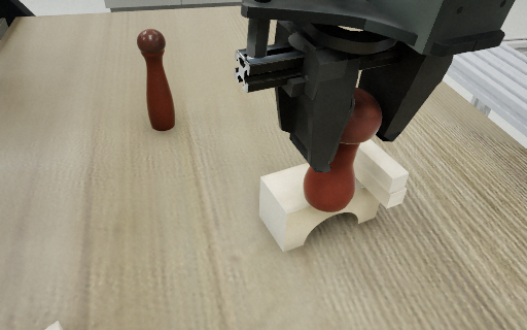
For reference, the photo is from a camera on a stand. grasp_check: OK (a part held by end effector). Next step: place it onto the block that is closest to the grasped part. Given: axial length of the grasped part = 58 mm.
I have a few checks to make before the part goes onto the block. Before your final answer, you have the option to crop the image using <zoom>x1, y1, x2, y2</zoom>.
<zoom>230, 90, 450, 310</zoom>
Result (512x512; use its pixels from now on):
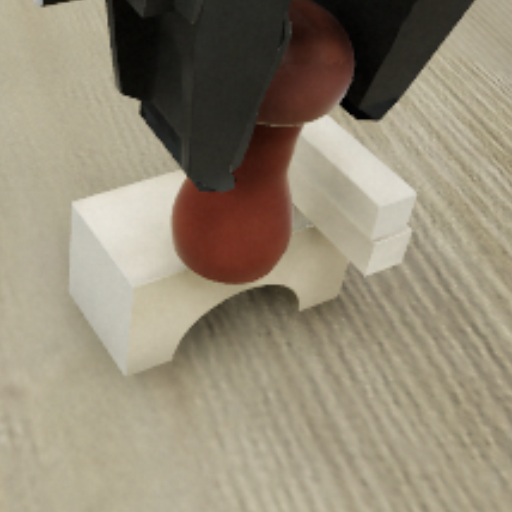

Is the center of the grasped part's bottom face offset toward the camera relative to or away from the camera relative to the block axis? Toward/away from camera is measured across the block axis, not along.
Toward

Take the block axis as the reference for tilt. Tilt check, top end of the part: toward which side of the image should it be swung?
Left

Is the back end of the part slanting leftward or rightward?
It slants rightward.

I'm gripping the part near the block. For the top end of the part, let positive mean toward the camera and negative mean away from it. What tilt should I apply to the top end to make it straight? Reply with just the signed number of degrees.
-3

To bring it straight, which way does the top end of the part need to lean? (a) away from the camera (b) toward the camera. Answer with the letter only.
a

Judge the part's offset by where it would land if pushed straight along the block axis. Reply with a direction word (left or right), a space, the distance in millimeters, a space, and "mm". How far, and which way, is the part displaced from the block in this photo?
right 8.6 mm

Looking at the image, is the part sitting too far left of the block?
No

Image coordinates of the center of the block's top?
[189, 213]

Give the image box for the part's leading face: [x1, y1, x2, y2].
[170, 207, 279, 286]

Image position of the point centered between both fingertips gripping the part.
[254, 115]

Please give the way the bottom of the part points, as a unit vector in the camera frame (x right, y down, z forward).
[-0.07, 0.74, 0.67]

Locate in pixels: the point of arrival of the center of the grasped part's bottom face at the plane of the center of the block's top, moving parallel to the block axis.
[222, 261]

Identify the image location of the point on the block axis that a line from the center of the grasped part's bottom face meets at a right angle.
[191, 198]

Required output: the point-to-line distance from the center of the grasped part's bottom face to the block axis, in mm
16.0
